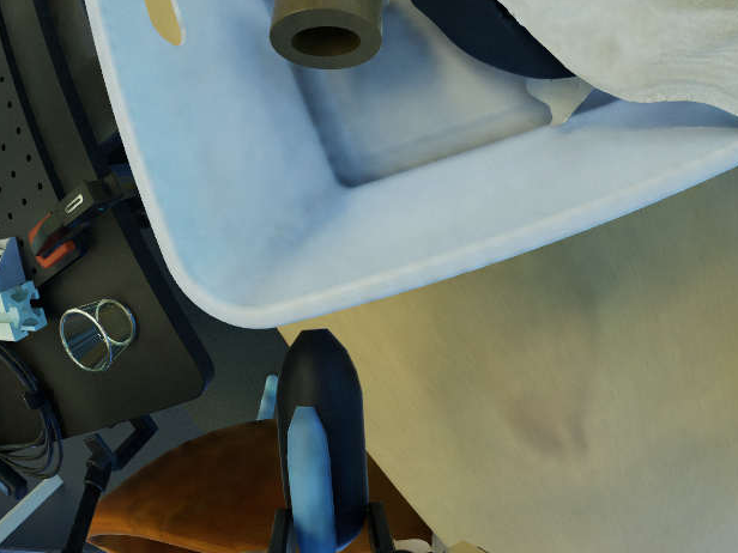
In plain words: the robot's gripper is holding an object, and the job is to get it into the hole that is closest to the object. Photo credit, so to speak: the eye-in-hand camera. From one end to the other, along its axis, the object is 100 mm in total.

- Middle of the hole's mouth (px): x=325, y=42
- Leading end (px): x=314, y=329
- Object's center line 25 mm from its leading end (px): x=318, y=393
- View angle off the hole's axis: 56°
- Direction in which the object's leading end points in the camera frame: [-0.06, -0.98, 0.21]
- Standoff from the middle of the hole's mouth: 125.0 mm
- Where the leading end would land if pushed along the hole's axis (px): x=329, y=38
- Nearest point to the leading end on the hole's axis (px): x=310, y=328
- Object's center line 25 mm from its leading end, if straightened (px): x=312, y=393
